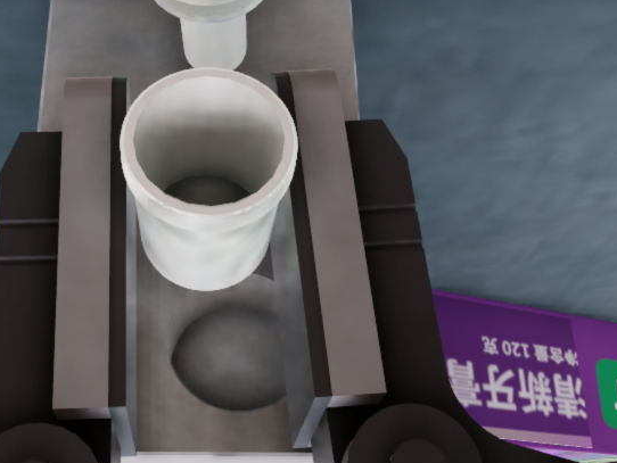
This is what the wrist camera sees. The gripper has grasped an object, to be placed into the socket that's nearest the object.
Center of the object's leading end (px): x=205, y=236
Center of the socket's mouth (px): x=238, y=339
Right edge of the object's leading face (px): x=268, y=239
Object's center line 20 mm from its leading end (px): x=208, y=148
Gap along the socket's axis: 20.3 mm
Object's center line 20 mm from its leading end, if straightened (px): x=204, y=151
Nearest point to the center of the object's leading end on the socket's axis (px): x=243, y=280
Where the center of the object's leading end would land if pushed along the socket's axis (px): x=206, y=300
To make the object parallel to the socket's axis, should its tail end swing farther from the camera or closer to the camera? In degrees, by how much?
Closer, 1°
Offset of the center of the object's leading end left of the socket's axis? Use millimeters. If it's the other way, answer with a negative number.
4.4
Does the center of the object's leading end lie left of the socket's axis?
Yes
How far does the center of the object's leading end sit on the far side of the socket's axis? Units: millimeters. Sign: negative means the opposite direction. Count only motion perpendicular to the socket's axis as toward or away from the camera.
5.2
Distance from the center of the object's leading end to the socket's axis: 6.9 mm
